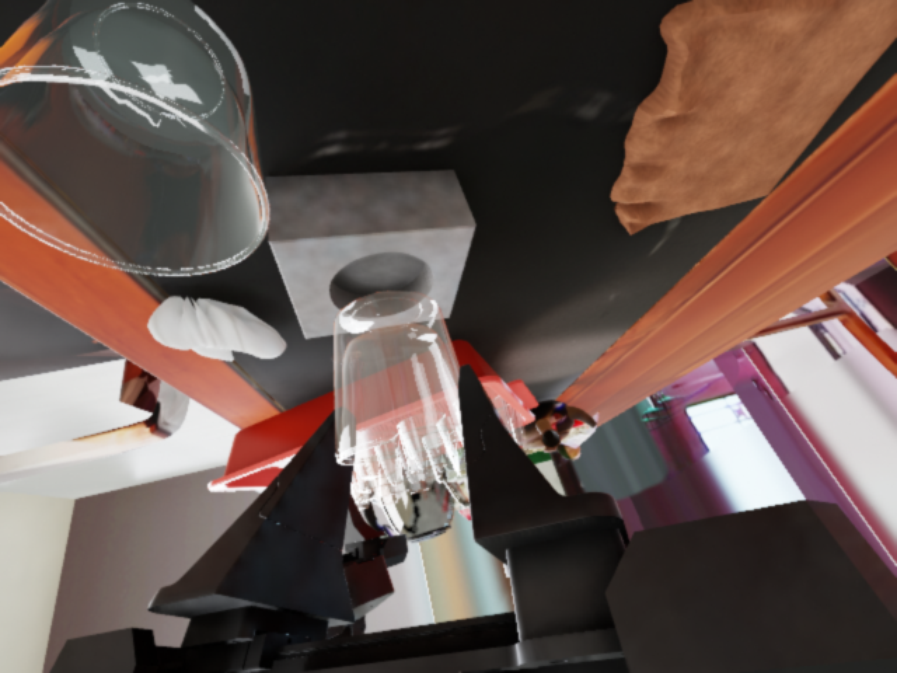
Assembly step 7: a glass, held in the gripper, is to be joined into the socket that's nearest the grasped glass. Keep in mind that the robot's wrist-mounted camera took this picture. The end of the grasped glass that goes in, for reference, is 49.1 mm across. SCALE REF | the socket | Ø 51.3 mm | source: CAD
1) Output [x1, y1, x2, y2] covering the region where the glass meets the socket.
[170, 200, 530, 560]
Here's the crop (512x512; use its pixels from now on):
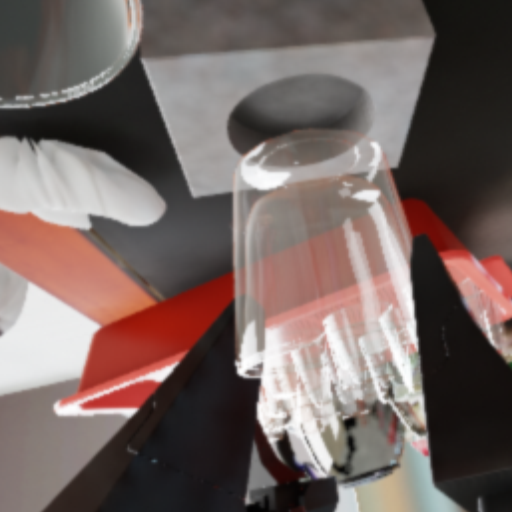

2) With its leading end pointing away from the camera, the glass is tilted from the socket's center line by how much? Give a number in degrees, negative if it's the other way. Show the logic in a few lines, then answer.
If it were straight, the glass would be seen about 58° from end-on
It's seen about 63° from end-on
Its rear end leans 63 - 58 = 5° further from the camera, so its leading end points nearer to the camera
=> -5

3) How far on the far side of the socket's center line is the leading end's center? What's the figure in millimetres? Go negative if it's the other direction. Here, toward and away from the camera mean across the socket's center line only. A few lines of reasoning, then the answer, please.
Leading end at [308, 162], socket at [303, 125]
Gap along the axis ≈ 20.6 mm
Pushed straight in, it lands at [297, 111]
Its miss has a component of 15.6 px nearer to the camera
Scale that way ≈ 1.82 px/mm
Offset = 15.6 / 1.82 = 8.6 mm
=> -8.6

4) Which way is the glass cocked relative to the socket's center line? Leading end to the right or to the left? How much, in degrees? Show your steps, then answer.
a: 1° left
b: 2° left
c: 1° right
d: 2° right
Leading end at [308, 162]
50 mm back along its center line: [338, 322]
If it were straight, that would be at [342, 317]
The difference has a component of 5.5 px to the left
At about 3.71 px/mm, that's 5.5 / 3.71 = 1.5 mm
Its rear end leans asin(1.5 / 50) = 2° that way, so its leading end points to the right
=> d
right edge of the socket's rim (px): [376, 111]
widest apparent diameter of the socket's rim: 150 px
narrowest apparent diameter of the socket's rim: 90 px
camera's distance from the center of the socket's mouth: 18.2 cm
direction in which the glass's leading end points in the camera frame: [-0.23, -0.90, 0.37]
